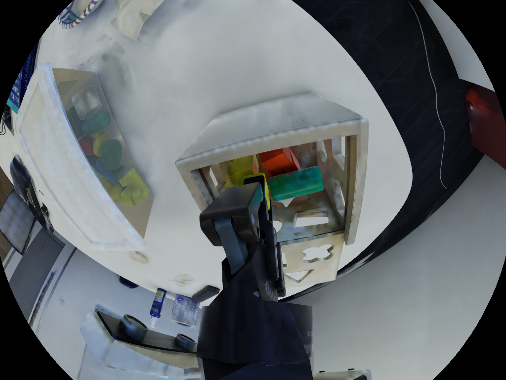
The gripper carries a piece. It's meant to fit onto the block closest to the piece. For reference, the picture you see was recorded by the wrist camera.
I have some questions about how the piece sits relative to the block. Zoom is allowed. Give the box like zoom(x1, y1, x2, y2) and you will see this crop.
zoom(200, 130, 300, 230)
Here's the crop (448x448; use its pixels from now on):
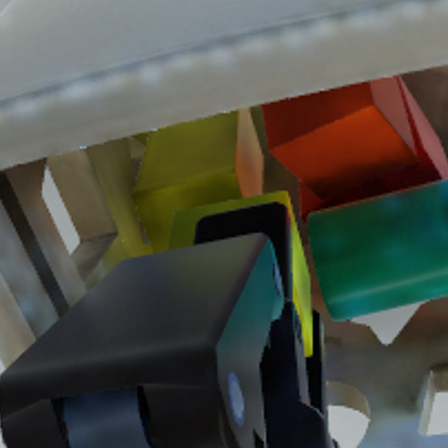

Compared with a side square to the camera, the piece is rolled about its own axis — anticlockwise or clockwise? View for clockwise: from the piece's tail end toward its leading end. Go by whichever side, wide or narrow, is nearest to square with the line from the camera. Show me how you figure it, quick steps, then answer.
Across its leading end, its midline runs from (189, 254) to (299, 235)
Square to the camera, that would run from (186, 242) to (300, 248)
So it's rolled about 17° anticlockwise
Answer: Anticlockwise

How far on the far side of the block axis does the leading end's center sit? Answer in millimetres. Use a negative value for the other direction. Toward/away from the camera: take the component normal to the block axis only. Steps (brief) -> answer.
Leading end at (243, 245), block at (197, 228)
Gap along the axis ≈ 10.4 mm
Pushed straight on, it lands at (244, 223)
Its miss has a component of 9.8 px nearer to the camera
Scale that way ≈ 3.06 px/mm
Offset = 9.8 / 3.06 = 3.2 mm
Answer: -3.2

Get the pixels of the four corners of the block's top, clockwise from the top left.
(129, 196), (234, 171), (262, 259), (163, 279)

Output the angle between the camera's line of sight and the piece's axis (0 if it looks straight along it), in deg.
38

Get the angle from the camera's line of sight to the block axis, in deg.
34

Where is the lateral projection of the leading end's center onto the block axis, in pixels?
(193, 250)

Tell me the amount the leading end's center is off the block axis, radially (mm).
13.2
